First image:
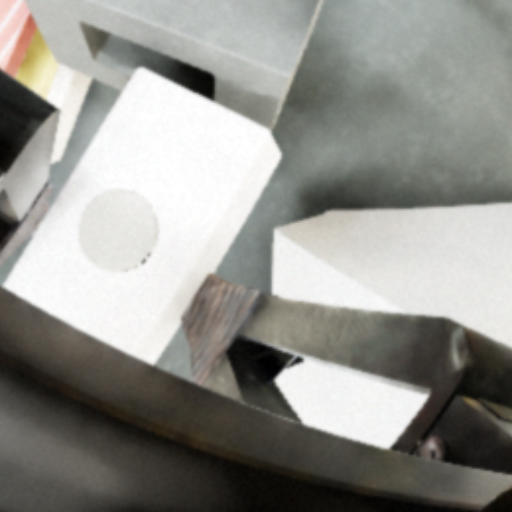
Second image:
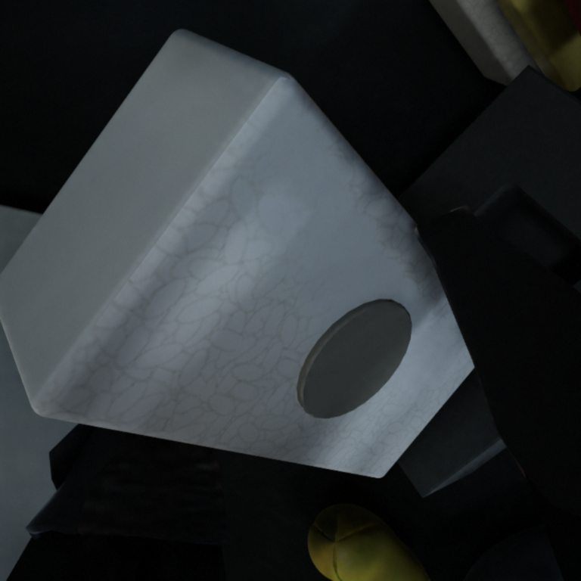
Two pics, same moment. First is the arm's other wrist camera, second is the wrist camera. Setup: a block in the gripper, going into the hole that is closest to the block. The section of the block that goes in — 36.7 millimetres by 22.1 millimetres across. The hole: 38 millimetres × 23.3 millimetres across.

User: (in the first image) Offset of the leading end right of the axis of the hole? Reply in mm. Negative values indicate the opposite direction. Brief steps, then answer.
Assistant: Leading end at (212, 109), hole at (148, 67)
Gap along the axis ≈ 5.7 mm
Pushed straight in, it lands at (222, 90)
Its miss has a component of 76.3 px right
Scale that way ≈ 3.93 px/mm
Offset = 76.3 / 3.93 = 19.4 mm
Answer: 19.4
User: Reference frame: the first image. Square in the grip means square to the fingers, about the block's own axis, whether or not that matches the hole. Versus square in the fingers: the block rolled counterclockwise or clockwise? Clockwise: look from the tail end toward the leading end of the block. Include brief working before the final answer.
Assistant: Across its leading end, its midline runs from (153, 80) to (278, 142)
Square in the fingers, that would run from (148, 69) to (273, 147)
So it's rolled about 34° counterclockwise
Answer: Counterclockwise
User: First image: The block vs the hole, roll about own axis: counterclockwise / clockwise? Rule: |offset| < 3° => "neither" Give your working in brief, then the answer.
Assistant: Across its leading end, its midline runs from (153, 80) to (278, 142)
Matched to the hole, that would run from (149, 74) to (279, 145)
So it's rolled about 13° counterclockwise
Answer: Counterclockwise
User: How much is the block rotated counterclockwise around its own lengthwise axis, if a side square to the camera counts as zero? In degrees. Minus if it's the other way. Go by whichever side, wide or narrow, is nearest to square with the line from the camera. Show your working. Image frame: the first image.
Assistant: Across its leading end, its midline runs from (153, 80) to (278, 142)
Square to the camera, that would run from (147, 72) to (277, 147)
So it's rolled about 22° counterclockwise
Answer: 22
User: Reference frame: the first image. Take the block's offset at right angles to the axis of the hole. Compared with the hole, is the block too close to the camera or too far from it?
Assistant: Too close
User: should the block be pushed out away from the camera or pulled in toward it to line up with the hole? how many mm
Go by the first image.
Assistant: pushed out away from the camera, 9.0 mm
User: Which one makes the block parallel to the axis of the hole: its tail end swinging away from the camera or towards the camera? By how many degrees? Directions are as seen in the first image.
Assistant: 11° towards
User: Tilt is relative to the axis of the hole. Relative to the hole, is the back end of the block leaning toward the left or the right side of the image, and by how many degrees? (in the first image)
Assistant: Toward the left side, 4 degrees
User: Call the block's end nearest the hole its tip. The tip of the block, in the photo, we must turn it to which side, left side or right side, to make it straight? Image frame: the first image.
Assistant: left
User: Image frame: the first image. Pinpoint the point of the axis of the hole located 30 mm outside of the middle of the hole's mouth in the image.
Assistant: (93, 167)
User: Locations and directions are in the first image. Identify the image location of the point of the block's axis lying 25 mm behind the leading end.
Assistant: (159, 198)
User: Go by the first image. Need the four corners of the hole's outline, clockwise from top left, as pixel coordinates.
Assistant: (77, 19), (215, 74), (213, 111), (93, 61)
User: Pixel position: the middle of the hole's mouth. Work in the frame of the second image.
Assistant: (475, 286)
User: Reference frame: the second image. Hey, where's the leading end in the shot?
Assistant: (402, 370)
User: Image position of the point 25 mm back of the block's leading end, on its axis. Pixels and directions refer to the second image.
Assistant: (341, 334)
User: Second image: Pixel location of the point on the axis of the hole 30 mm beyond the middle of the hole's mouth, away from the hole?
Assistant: (424, 255)
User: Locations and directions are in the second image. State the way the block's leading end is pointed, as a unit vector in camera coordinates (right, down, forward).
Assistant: [0.56, 0.35, 0.75]
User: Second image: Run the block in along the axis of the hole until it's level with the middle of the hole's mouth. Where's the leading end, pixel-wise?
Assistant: (413, 371)
